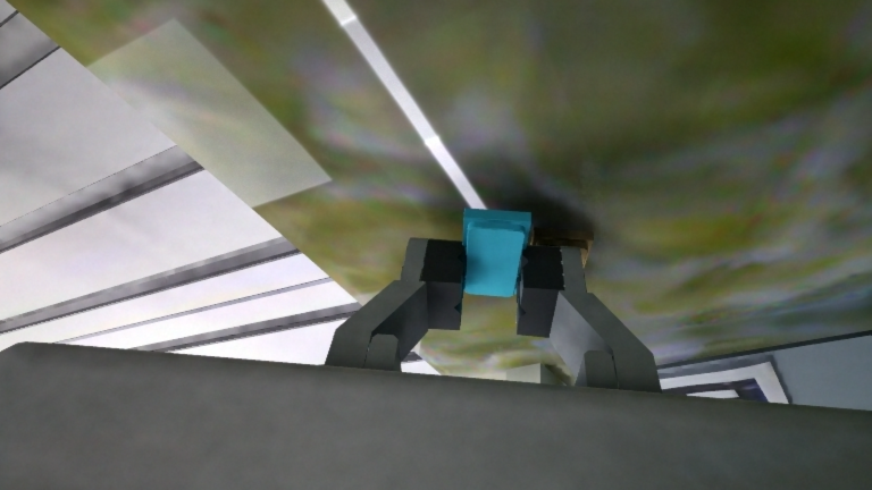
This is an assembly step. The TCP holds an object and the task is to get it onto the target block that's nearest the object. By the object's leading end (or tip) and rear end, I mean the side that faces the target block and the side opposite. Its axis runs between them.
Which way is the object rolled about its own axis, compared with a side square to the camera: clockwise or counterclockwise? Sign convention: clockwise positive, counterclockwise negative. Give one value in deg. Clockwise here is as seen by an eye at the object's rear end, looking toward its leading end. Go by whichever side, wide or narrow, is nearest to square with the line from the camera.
2
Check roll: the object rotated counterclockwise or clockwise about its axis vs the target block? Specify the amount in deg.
0 degrees
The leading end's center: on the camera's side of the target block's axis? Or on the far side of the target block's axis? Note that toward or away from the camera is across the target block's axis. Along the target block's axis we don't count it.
camera's side
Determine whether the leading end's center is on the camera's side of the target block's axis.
yes
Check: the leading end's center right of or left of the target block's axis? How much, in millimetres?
16 mm left
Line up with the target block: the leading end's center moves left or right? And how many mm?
16 mm right
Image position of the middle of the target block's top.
x=550, y=292
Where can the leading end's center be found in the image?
x=493, y=249
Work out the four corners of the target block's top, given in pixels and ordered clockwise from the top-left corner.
x=536, y=243, x=590, y=248, x=560, y=331, x=518, y=327
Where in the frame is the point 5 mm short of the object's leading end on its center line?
x=492, y=265
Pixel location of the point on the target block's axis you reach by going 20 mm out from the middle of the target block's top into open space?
x=551, y=353
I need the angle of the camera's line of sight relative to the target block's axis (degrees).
57
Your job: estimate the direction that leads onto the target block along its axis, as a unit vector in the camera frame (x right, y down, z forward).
[0.12, -0.79, 0.60]
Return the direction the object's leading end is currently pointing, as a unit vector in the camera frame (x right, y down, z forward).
[0.10, -0.80, 0.60]
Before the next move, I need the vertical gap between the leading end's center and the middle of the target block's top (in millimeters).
4
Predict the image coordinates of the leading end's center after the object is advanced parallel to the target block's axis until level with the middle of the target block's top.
x=493, y=237
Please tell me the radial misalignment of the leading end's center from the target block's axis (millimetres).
31
